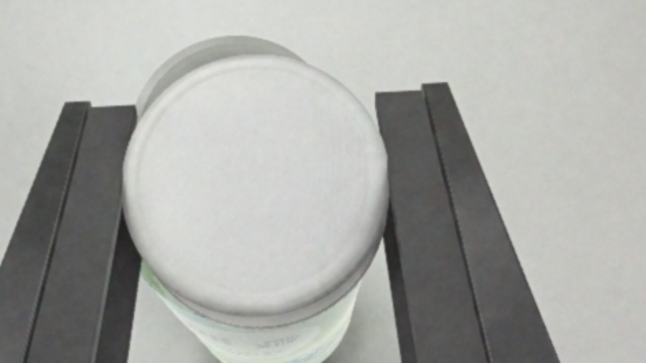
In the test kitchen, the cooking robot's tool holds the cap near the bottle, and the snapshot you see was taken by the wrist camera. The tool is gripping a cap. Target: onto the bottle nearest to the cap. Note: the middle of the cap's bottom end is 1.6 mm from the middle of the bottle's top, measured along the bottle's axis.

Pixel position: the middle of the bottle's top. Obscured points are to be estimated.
(232, 128)
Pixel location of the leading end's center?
(259, 197)
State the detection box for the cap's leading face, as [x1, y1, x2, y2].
[133, 80, 386, 328]
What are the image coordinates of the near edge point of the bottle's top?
(254, 230)
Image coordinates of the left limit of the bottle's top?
(129, 151)
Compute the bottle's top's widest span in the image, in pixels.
208 px
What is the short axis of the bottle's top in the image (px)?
195 px
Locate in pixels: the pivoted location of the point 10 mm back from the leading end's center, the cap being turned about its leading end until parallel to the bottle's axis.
(255, 179)
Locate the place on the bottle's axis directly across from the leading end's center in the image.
(231, 125)
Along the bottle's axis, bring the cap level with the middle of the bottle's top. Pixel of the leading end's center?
(259, 200)
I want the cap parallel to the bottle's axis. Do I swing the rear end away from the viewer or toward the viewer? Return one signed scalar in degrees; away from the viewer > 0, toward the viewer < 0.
+0.6
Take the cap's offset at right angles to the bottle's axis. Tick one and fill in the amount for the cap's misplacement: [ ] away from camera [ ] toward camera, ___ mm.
Toward camera, 13 mm
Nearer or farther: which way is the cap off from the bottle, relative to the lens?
Nearer
